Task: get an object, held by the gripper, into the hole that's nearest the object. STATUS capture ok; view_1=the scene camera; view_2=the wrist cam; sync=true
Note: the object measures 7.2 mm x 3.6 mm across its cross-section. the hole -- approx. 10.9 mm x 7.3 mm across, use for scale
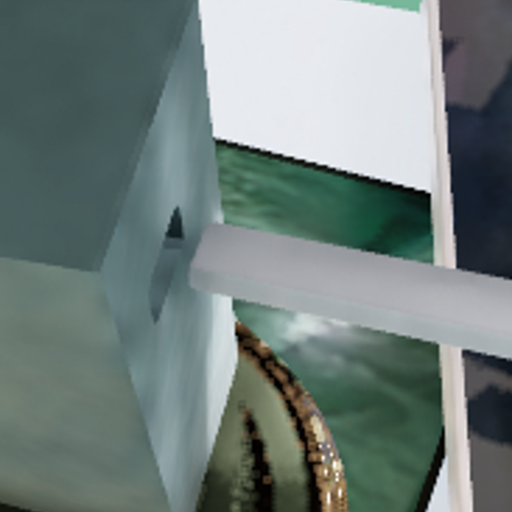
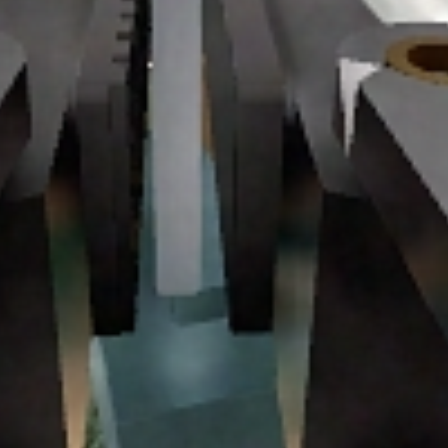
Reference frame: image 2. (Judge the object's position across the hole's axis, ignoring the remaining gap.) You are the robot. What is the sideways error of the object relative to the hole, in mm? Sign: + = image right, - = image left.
-4.1 mm
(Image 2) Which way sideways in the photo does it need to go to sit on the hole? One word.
right
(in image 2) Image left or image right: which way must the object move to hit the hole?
Image right
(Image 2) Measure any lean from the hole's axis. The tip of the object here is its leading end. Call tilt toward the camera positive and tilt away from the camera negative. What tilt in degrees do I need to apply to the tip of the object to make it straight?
-4°
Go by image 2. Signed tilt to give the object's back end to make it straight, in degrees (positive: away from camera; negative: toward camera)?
-4°
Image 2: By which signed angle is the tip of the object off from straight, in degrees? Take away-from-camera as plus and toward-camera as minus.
-4°
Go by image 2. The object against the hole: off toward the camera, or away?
away
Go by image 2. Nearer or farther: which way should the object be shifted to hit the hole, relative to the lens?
Nearer
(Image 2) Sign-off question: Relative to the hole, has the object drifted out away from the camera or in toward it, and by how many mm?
Out away from the camera, 2.0 mm
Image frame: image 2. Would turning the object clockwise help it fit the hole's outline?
No.
